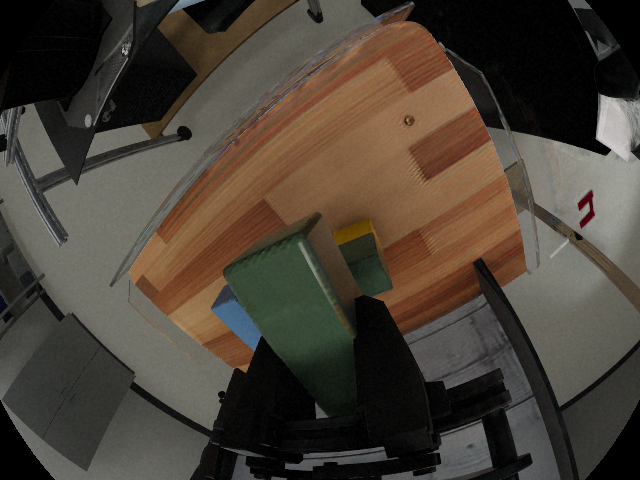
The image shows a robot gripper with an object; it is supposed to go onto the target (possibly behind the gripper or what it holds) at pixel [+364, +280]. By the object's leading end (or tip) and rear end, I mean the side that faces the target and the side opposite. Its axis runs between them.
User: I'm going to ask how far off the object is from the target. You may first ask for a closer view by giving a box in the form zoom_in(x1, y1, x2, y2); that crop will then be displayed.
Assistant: zoom_in(170, 150, 420, 400)
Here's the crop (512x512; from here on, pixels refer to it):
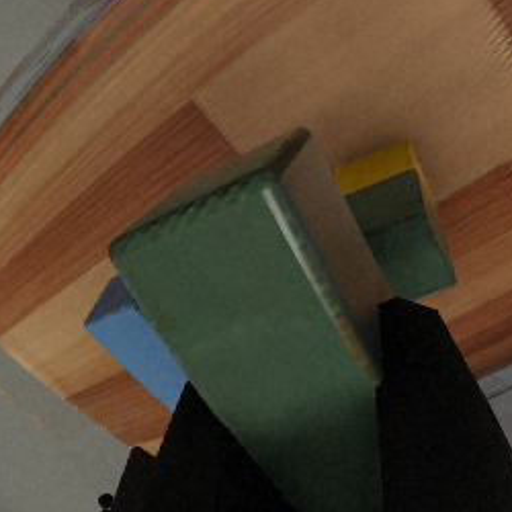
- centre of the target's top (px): (397, 268)
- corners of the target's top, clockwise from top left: (328, 251), (422, 209), (462, 282), (375, 318)
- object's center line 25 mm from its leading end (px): (322, 424)
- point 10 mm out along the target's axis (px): (399, 290)
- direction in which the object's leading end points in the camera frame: [0.17, -0.30, 0.94]
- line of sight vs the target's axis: 38.0°
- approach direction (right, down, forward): [0.09, -0.47, 0.88]
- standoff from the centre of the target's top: 43.0 mm
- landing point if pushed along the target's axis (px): (345, 229)
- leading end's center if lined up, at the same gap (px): (407, 382)
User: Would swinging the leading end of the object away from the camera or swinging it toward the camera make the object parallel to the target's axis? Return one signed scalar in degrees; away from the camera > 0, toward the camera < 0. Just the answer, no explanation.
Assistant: -11.0
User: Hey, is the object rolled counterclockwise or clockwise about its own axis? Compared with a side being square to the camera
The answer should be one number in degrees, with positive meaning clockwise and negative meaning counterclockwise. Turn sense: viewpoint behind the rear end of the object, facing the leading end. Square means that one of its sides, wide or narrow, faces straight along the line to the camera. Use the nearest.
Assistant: -34.7
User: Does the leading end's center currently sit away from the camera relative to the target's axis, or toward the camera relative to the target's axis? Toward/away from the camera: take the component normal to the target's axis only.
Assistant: toward
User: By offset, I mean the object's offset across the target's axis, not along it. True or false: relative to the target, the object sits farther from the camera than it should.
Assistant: False
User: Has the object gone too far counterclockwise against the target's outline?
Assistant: No
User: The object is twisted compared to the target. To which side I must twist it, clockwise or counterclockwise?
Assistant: Counterclockwise
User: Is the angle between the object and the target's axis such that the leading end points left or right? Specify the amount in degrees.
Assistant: right, 3.9°
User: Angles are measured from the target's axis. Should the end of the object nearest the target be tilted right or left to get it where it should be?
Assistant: left
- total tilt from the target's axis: 11.6°
